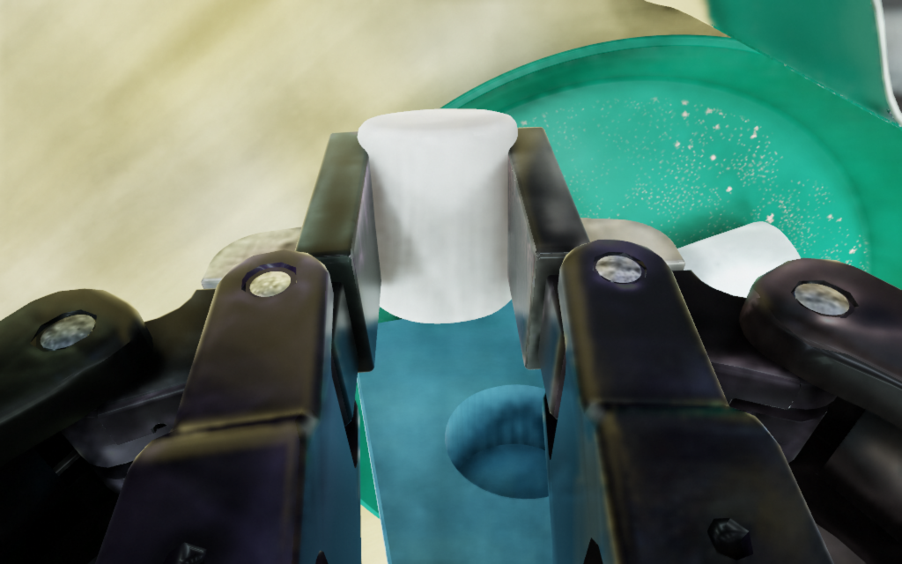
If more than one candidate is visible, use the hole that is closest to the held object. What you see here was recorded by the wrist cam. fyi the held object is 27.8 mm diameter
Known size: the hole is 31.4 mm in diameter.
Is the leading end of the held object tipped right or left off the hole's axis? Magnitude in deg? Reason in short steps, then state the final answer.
Leading end at (444, 292)
30 mm back along its center line: (437, 132)
If it were straight, that would be at (437, 136)
The difference has a component of 0.7 px left
At about 5.99 px/mm, that's 0.7 / 5.99 = 0.1 mm
Its tail end leans asin(0.1 / 30) = 0° that way
Answer: 0°
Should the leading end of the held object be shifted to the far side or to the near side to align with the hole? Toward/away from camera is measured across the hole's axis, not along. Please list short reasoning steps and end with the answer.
Leading end at (444, 292), hole at (519, 434)
Gap along the axis ≈ 31.1 mm
Pushed straight in, it lands at (450, 412)
Its miss has a component of 21.5 px to the far side
Scale that way ≈ 3.4 px/mm
Offset = 21.5 / 3.4 = 6.3 mm
Answer: near side
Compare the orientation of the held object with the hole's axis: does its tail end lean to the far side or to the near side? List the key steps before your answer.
Leading end at (444, 292)
30 mm back along its center line: (437, 132)
If it were straight, that would be at (437, 136)
The difference has a component of 4.7 px to the far side
At about 1.67 px/mm, that's 4.7 / 1.67 = 2.8 mm
Its tail end leans asin(2.8 / 30) = 5° that way, so its leading end points to the near side
Answer: far side
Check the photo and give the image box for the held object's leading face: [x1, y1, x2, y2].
[373, 264, 516, 328]
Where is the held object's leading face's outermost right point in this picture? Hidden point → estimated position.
(517, 291)
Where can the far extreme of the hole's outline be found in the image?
(515, 384)
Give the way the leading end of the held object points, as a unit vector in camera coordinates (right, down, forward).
[0.04, 0.91, 0.42]
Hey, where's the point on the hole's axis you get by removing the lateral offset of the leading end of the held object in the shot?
(524, 310)
